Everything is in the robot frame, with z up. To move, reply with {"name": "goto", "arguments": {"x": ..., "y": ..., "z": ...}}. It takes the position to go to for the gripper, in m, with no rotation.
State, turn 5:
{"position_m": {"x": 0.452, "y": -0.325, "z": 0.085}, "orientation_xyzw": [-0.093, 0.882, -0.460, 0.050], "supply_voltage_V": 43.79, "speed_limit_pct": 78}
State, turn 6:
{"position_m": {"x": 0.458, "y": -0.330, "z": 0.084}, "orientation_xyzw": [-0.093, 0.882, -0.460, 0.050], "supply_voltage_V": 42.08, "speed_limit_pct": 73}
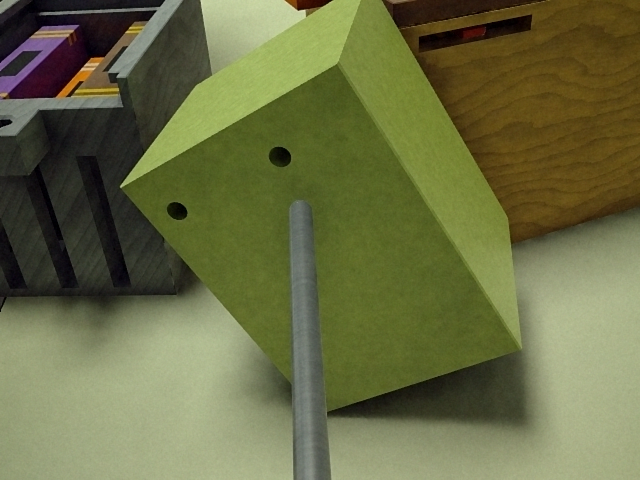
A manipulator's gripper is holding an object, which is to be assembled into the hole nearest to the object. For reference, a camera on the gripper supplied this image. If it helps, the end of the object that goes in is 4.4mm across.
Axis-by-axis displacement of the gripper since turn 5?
{"x": 0.006, "y": -0.005, "z": -0.001}
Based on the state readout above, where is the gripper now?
{"x": 0.458, "y": -0.330, "z": 0.084}
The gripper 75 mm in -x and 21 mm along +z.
{"name": "goto", "arguments": {"x": 0.383, "y": -0.330, "z": 0.105}}
